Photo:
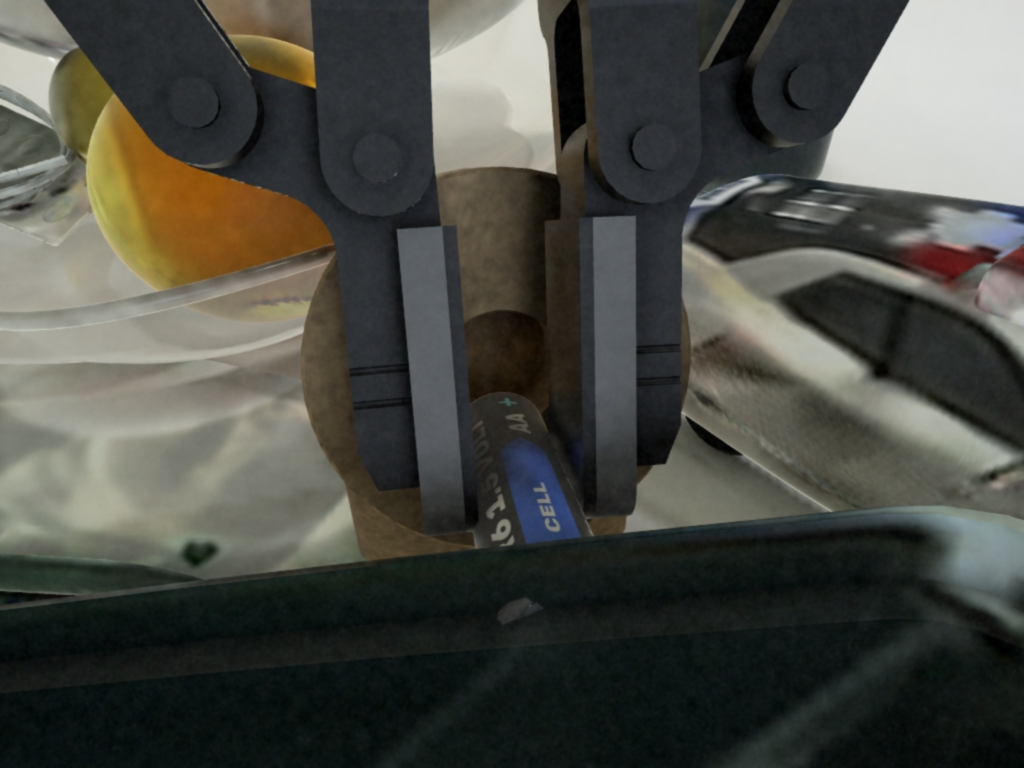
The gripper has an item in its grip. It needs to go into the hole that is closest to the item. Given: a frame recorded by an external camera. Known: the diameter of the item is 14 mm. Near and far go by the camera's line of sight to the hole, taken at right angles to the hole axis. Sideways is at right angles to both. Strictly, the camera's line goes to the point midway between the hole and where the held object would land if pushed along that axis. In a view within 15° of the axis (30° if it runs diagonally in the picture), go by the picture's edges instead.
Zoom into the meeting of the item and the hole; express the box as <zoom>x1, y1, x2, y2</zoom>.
<zoom>350, 260, 710, 620</zoom>
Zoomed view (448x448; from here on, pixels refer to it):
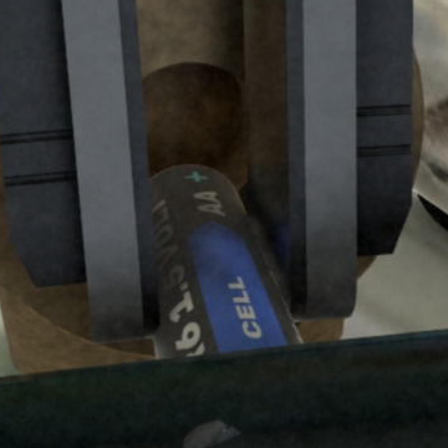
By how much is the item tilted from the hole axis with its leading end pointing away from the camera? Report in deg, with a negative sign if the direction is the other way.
-6.9
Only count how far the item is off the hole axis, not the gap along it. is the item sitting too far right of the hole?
no
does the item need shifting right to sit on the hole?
yes
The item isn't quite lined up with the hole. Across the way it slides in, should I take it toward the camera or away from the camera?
toward
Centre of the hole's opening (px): [189, 137]
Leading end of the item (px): [185, 210]
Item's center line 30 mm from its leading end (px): [224, 339]
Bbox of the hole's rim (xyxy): [113, 62, 264, 210]
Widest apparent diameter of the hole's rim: 153 px
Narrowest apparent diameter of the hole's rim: 146 px
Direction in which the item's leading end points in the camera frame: [-0.14, -0.37, 0.92]
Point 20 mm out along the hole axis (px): [210, 181]
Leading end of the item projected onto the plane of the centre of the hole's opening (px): [180, 197]
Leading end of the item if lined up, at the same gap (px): [194, 148]
